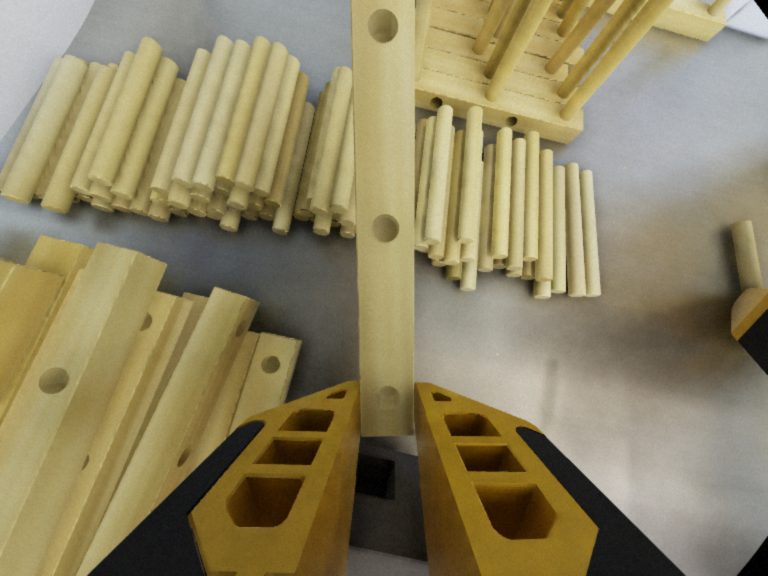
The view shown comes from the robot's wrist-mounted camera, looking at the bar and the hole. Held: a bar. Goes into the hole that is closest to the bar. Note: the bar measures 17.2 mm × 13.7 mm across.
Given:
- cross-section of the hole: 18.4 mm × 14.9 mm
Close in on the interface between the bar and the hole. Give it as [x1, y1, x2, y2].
[180, 170, 550, 540]
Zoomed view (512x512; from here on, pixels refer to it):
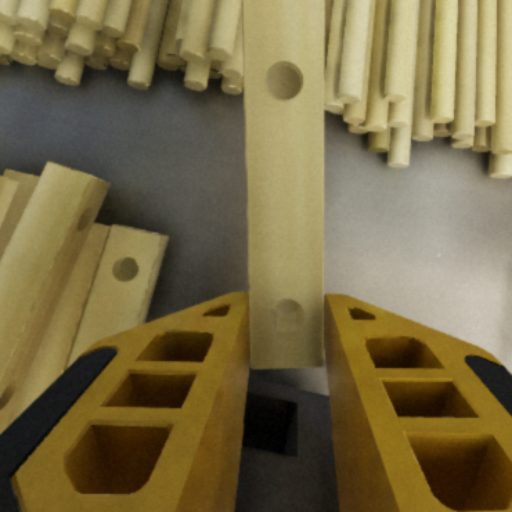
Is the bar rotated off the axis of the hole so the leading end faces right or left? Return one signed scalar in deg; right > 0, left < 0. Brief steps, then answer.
Leading end at (286, 351)
50 mm back along its center line: (284, 154)
If it were straight, that would be at (344, 171)
The difference has a component of 65.6 px left
At about 4.48 px/mm, that's 65.6 / 4.48 = 14.6 mm
Its back end leans asin(14.6 / 50) = 17° that way, so its leading end points right
Answer: 17
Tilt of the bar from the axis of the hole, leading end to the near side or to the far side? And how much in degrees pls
near side, 8 deg
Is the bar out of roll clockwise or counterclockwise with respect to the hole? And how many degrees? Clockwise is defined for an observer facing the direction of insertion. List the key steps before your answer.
Across its leading end, its midline runs from (252, 352) to (320, 350)
Matched to the hole, that would run from (252, 351) to (320, 351)
So it's rolled about 2° counterclockwise
Answer: counterclockwise, 2 deg
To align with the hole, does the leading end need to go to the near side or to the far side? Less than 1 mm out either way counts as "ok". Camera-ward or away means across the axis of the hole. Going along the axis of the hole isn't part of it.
near side
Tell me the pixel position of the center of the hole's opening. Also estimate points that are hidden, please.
(263, 421)
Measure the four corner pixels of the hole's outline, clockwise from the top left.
(234, 388), (297, 402), (297, 458), (224, 442)
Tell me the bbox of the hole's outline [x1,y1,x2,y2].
[224, 388, 297, 458]
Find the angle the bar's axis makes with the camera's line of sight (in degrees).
56 deg
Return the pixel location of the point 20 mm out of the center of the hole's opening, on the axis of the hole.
(282, 364)
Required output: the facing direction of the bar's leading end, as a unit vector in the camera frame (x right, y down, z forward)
[0.01, 0.99, 0.13]
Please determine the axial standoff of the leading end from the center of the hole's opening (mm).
21.7 mm
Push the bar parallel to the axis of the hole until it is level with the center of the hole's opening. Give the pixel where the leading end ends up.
(266, 412)
